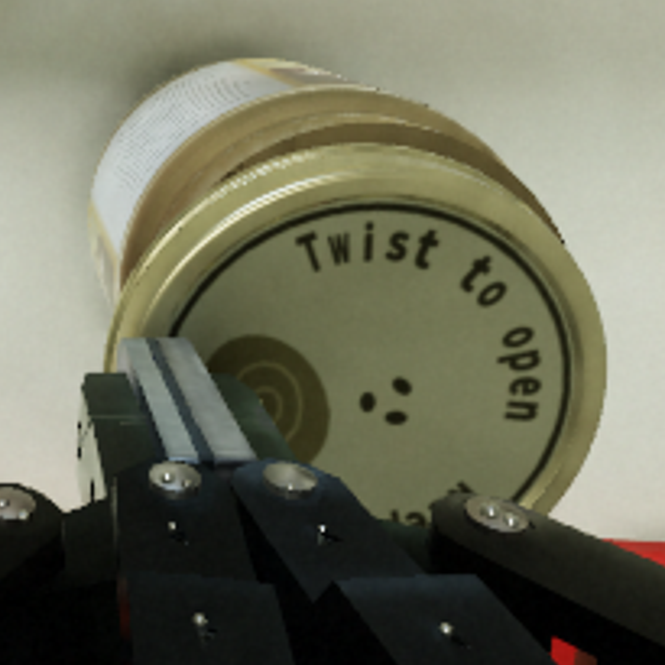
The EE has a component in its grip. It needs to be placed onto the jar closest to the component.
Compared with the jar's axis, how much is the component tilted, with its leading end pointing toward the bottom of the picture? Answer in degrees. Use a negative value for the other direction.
-5

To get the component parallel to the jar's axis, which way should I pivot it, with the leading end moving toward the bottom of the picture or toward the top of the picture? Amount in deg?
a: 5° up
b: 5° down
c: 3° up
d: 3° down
b

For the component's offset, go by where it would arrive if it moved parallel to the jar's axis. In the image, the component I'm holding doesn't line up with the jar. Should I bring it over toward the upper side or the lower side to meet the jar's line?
upper

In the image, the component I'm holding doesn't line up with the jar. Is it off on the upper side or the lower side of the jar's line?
lower

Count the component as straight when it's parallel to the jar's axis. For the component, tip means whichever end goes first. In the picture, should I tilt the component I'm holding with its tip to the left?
No

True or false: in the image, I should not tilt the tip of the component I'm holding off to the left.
True

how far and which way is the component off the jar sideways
6 mm left

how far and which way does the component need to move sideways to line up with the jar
6 mm right

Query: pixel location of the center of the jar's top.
[362, 325]

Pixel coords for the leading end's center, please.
[339, 370]

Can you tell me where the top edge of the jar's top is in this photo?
[375, 120]

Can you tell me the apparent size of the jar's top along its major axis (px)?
429 px

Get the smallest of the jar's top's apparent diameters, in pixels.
393 px

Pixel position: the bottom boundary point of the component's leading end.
[318, 577]

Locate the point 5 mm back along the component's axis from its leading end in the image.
[351, 385]

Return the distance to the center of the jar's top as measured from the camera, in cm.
19.6 cm

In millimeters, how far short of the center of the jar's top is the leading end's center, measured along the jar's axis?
8 mm

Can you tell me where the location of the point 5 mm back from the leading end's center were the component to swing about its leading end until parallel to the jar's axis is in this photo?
[349, 382]

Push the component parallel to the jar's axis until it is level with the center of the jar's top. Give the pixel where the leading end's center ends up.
[323, 353]
